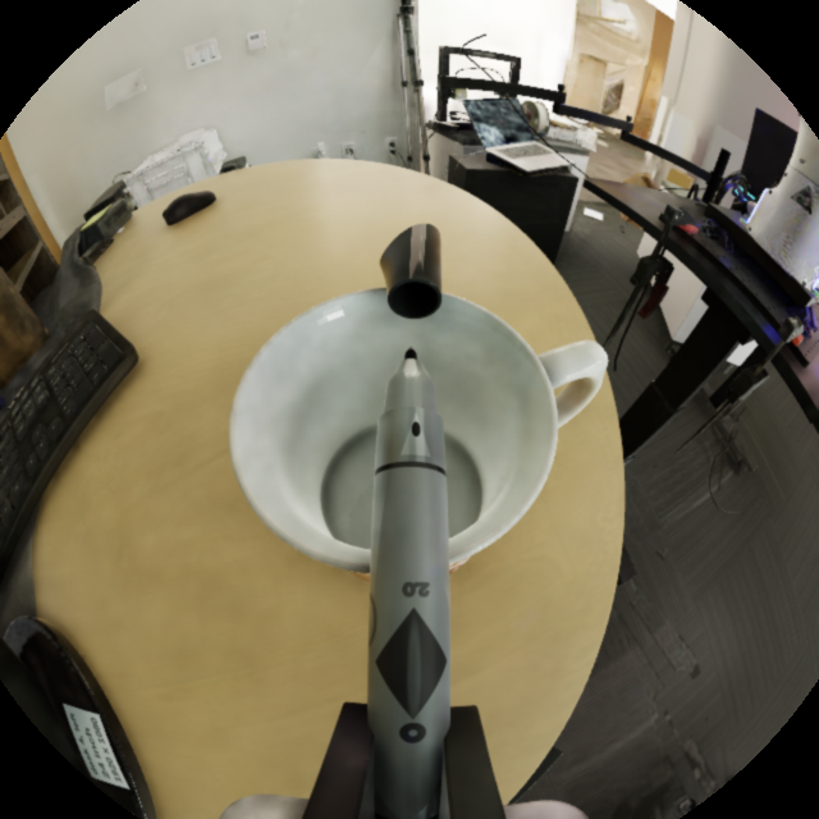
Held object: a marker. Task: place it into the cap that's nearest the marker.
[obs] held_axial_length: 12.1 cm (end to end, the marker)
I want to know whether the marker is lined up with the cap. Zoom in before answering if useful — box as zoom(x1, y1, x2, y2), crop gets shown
zoom(340, 240, 520, 420)
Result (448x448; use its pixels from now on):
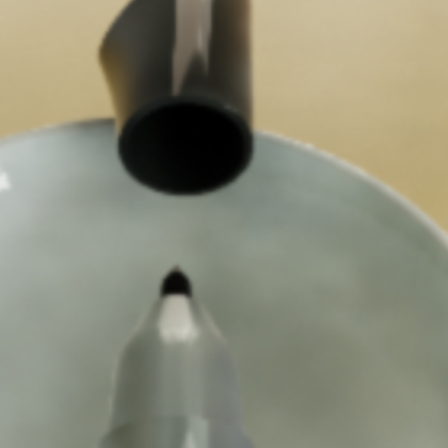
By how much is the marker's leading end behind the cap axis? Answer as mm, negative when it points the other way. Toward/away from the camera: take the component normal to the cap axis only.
2.3
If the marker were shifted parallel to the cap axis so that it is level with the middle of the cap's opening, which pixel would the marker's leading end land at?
[179, 162]
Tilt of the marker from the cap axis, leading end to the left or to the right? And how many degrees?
left, 1°
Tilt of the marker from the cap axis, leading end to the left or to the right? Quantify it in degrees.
left, 1°
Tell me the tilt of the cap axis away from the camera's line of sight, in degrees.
40°
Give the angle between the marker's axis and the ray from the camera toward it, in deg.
47°
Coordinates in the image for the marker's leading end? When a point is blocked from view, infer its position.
[176, 264]
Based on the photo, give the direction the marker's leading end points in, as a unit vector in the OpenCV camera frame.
[0.01, -0.85, 0.53]
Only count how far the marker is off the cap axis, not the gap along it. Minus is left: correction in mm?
0.7 mm
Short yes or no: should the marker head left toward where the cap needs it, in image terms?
No
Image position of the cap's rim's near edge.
[187, 102]
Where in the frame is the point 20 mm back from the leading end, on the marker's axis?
[175, 421]
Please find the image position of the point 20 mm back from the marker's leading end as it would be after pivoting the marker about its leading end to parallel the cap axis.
[171, 422]
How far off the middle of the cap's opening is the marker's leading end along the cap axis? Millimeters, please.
16.7 mm
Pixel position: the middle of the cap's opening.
[185, 148]
